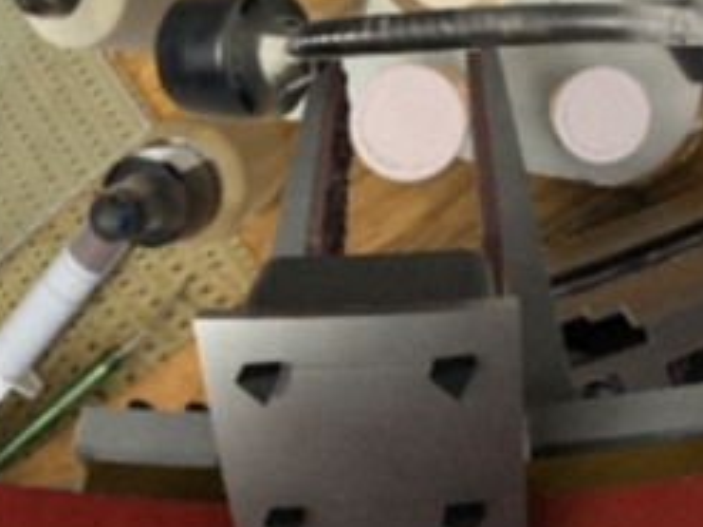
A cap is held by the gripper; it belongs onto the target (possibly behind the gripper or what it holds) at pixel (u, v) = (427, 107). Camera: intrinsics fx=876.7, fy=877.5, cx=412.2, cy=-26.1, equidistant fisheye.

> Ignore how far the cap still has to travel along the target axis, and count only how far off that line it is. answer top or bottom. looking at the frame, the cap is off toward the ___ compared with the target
bottom
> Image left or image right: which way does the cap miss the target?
Image left
